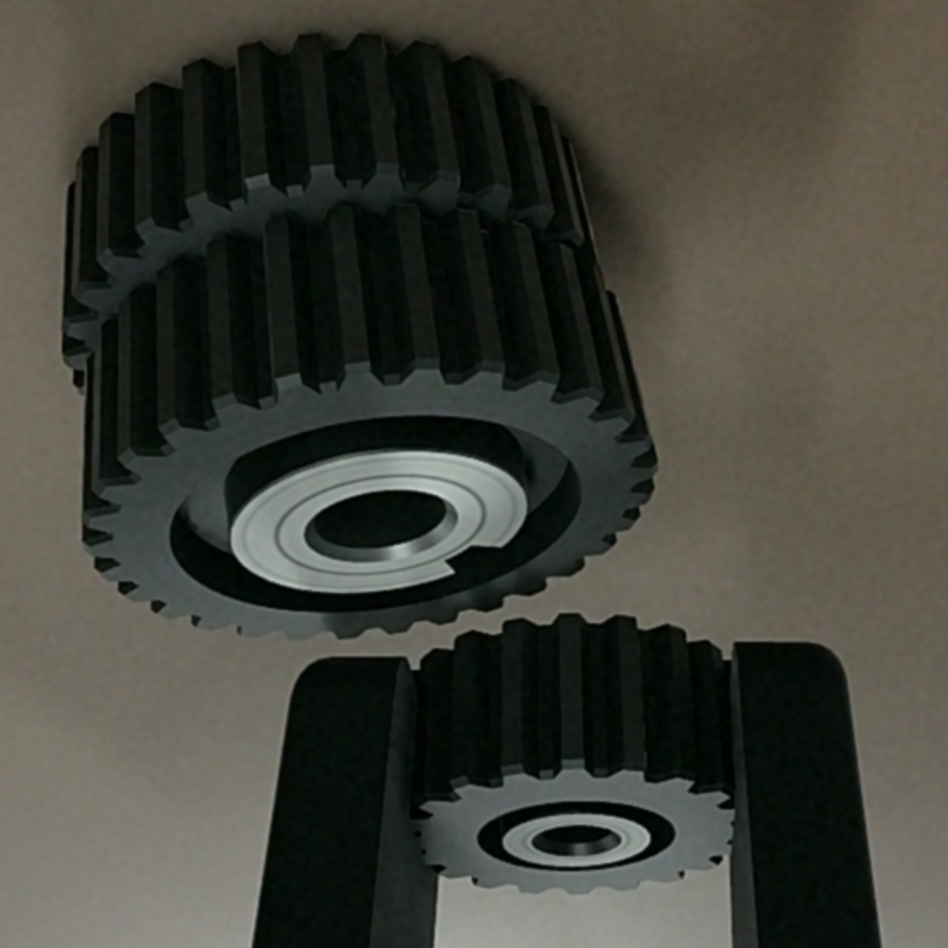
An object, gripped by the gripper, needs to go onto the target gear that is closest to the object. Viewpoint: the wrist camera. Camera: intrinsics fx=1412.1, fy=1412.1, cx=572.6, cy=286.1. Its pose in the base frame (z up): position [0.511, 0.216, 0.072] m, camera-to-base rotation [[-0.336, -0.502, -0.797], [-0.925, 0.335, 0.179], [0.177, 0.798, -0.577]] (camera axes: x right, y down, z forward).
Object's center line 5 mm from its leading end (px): [574, 766]
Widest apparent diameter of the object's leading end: 341 px
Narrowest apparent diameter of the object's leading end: 148 px
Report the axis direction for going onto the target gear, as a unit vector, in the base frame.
[0.00, 0.00, -1.00]
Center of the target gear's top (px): [381, 526]
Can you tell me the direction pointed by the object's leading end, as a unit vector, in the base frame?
[-0.13, -0.11, -0.99]
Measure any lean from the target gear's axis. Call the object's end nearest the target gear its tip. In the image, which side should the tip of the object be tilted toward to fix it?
Left
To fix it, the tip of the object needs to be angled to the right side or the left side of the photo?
It needs to be angled to the left side.
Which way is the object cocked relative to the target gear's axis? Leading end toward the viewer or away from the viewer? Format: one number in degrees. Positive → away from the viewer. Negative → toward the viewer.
5
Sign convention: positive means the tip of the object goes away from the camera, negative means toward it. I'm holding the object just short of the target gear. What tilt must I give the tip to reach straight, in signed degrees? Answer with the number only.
-5
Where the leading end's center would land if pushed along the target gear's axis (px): [558, 616]
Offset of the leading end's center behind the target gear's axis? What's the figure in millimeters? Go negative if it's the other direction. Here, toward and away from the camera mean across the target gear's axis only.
17
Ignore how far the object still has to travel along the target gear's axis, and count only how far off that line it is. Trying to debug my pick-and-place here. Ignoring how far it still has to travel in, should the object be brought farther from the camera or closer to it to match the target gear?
Closer
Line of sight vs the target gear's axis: 63°
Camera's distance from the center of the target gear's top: 8.3 cm
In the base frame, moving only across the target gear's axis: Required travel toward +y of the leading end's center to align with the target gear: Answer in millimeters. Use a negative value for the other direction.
4
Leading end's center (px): [572, 691]
